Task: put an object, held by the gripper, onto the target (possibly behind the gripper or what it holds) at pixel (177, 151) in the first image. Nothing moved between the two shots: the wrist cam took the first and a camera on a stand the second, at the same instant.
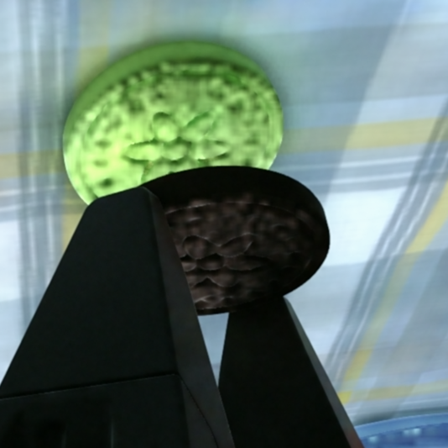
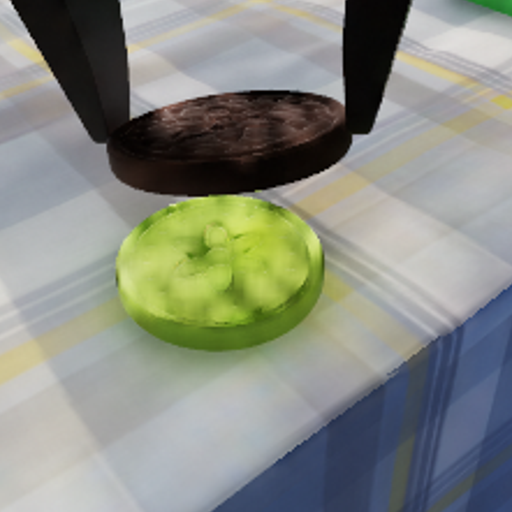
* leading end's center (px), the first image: (208, 233)
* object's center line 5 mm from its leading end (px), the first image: (212, 258)
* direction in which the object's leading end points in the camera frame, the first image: [-0.12, -0.86, 0.49]
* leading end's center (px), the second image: (227, 154)
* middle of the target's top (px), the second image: (217, 253)
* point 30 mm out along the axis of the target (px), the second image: (211, 128)
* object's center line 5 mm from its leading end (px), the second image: (223, 128)
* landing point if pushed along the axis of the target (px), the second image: (230, 261)
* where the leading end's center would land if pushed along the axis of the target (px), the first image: (176, 137)
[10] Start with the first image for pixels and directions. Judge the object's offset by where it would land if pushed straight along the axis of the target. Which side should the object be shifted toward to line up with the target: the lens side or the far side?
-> the far side
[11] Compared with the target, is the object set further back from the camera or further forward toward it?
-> Further forward
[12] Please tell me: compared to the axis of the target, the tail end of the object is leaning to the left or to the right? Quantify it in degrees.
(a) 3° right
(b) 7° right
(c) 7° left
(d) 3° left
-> c
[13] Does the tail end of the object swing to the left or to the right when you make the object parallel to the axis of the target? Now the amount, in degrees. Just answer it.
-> 7° right
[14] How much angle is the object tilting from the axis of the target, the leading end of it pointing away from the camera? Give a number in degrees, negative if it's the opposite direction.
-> -11
